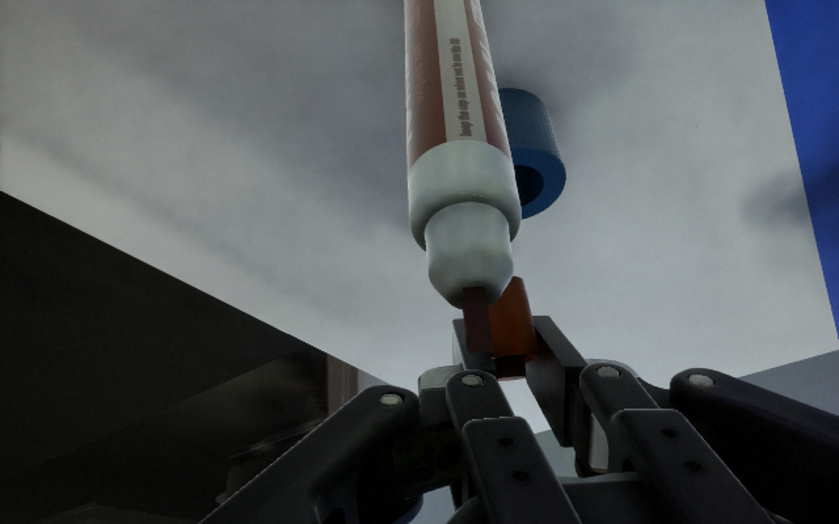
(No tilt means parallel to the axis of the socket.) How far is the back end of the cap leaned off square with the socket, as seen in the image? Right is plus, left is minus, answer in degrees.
-3°
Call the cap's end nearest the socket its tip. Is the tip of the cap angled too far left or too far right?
Too far right
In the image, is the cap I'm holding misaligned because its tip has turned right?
Yes
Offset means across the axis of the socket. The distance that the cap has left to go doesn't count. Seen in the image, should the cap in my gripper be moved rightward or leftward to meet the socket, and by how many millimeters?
Rightward, 9.5 mm
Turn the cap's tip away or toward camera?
away
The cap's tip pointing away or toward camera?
toward
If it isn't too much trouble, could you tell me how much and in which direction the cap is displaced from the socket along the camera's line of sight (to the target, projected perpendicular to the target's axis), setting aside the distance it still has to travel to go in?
11.2 mm away from the camera
